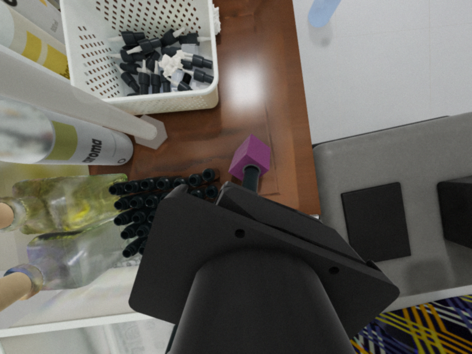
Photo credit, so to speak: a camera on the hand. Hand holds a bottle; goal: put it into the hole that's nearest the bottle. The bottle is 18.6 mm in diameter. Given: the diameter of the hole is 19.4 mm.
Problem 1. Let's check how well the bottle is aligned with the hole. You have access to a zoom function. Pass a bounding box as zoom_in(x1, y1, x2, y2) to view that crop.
zoom_in(210, 120, 310, 220)
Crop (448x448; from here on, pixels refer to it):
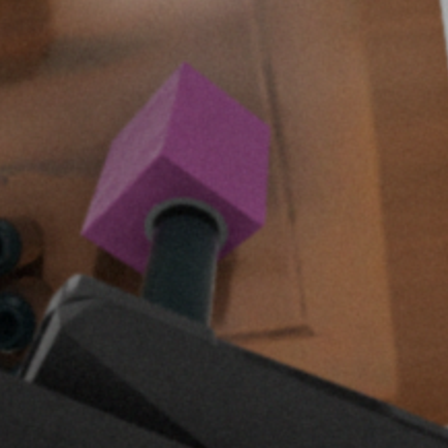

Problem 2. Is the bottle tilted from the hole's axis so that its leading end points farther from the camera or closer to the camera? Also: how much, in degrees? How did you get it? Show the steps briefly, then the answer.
Leading end at (185, 241)
20 mm back along its center line: (177, 286)
If it were straight, that would be at (176, 291)
The difference has a component of 4.8 px closer to the camera
At about 2.64 px/mm, that's 4.8 / 2.64 = 1.8 mm
Its rear end leans asin(1.8 / 20) = 5° that way, so its leading end points farther from the camera
So: 5 degrees farther

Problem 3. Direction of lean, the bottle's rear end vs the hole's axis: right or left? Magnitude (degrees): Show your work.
Leading end at (185, 241)
20 mm back along its center line: (177, 286)
If it were straight, that would be at (176, 291)
The difference has a component of 0.4 px right
At about 3.83 px/mm, that's 0.4 / 3.83 = 0.1 mm
Its rear end leans asin(0.1 / 20) = 0° that way
So: 0 degrees

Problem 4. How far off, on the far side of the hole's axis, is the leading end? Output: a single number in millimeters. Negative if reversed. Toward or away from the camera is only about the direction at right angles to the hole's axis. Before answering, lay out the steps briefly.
Leading end at (185, 241), hole at (185, 230)
Gap along the axis ≈ 5.1 mm
Pushed straight in, it lands at (187, 229)
Its miss has a component of 1.6 px closer to the camera
Scale that way ≈ 2.6 px/mm
Offset = 1.6 / 2.6 = 0.6 mm
So: -0.6

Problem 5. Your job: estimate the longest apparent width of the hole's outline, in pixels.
68

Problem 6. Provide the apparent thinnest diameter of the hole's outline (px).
50

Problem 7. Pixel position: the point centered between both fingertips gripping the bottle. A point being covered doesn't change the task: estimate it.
(169, 347)

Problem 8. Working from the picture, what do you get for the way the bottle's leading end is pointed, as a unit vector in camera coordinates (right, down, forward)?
[0.18, -0.61, 0.77]

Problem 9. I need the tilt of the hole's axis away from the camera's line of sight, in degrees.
41

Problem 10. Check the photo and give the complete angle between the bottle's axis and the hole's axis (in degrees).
5

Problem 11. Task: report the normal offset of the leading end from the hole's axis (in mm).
0.7
